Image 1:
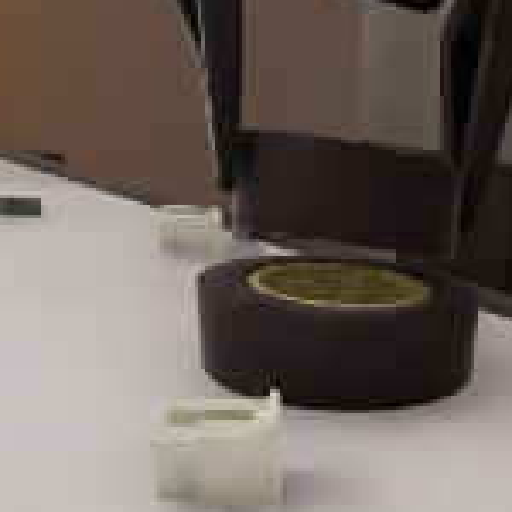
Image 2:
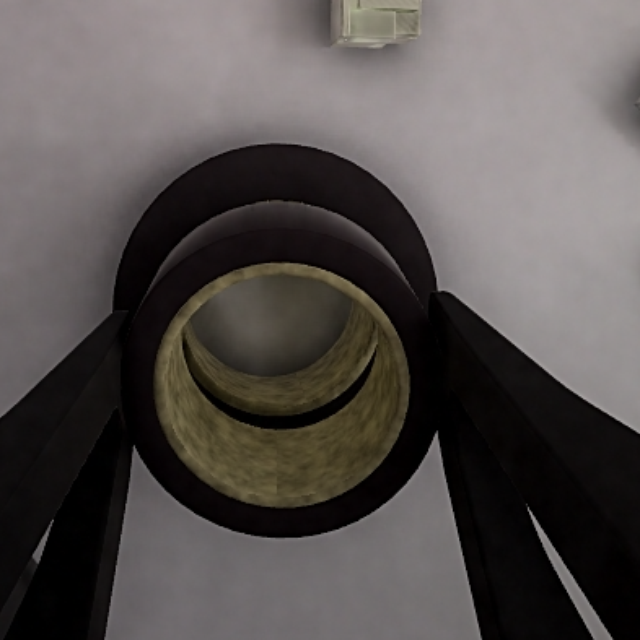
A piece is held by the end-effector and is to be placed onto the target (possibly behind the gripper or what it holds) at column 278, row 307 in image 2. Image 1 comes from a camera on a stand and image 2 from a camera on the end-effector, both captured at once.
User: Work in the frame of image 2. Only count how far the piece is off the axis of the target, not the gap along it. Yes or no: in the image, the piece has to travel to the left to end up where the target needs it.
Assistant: No

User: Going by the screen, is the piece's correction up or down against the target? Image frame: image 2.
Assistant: The correction is up on the screen.

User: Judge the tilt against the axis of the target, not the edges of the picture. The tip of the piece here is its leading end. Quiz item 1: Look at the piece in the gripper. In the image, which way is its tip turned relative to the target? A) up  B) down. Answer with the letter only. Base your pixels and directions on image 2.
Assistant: A

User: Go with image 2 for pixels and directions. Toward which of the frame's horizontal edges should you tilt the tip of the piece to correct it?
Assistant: Toward the bottom edge

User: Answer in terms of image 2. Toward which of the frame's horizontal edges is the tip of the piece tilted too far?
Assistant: Toward the top edge

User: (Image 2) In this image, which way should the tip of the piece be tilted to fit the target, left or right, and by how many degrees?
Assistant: Left, 5 degrees

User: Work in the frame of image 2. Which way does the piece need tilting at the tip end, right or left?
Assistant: Left
